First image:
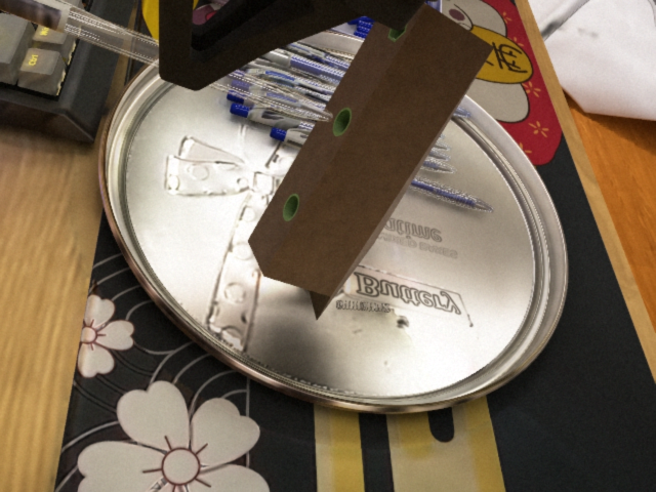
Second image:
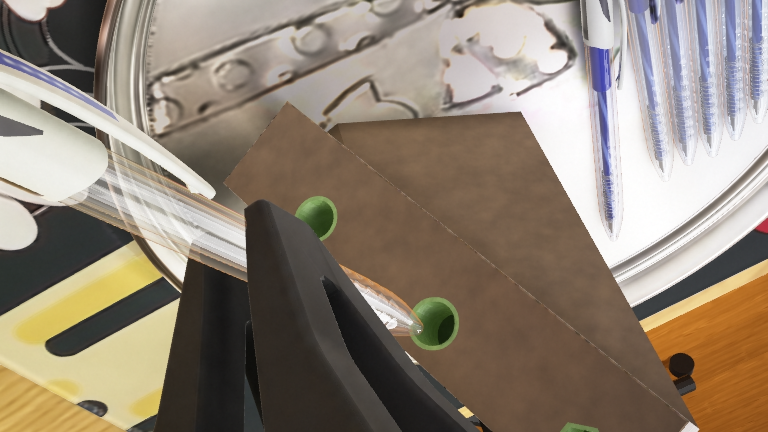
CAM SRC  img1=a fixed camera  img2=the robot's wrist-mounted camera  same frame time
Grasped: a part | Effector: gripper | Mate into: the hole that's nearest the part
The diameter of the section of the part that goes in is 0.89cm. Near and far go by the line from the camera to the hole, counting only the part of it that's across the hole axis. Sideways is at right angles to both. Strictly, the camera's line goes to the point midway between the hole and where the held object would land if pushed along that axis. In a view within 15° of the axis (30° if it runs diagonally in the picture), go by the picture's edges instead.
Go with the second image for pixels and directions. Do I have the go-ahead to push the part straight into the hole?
No. Swing the part's back end 4° toward the viewer, pivoting on its leading end. Shift the part 2 mm toward the top of the picture and 1 mm toward the viewer. Then slide it straight in.
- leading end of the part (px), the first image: [330, 117]
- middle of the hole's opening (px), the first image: [342, 121]
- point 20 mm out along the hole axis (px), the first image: [300, 102]
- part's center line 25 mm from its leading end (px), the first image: [274, 96]
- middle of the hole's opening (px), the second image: [433, 323]
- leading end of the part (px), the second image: [416, 327]
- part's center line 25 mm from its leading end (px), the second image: [363, 303]
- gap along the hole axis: 7 mm
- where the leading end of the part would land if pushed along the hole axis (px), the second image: [426, 332]
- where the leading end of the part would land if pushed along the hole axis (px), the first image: [344, 124]
